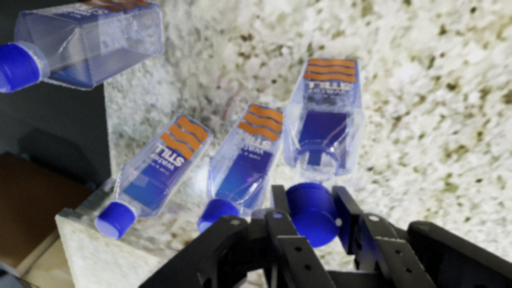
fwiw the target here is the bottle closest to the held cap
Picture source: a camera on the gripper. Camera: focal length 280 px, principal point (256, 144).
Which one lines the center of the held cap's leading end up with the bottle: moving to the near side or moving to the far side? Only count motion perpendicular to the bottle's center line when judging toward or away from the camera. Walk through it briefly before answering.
Leading end at (306, 202), bottle at (312, 184)
Gap along the axis ≈ 12.9 mm
Pushed straight on, it lands at (308, 188)
Its miss has a component of 4.7 px to the far side
Scale that way ≈ 1.19 px/mm
Offset = 4.7 / 1.19 = 3.9 mm
So: Near side
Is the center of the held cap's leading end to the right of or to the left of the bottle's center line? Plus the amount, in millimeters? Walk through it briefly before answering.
Leading end at (306, 202), bottle at (312, 184)
Gap along the axis ≈ 12.9 mm
Pushed straight on, it lands at (308, 188)
Its miss has a component of 3.3 px left
Scale that way ≈ 1.61 px/mm
Offset = 3.3 / 1.61 = 2.0 mm
So: Left, 2.0 mm
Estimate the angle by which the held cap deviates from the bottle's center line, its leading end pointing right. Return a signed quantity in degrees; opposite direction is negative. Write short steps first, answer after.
Leading end at (306, 202)
20 mm back along its center line: (311, 228)
If it were straight, that would be at (301, 228)
The difference has a component of 9.7 px right
At about 1.89 px/mm, that's 9.7 / 1.89 = 5.1 mm
Its back end leans asin(5.1 / 20) = 15° that way, so its leading end points left
So: -15
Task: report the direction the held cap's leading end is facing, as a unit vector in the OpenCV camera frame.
[0.02, -0.52, 0.86]
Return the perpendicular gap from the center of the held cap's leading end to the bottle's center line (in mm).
4.4 mm
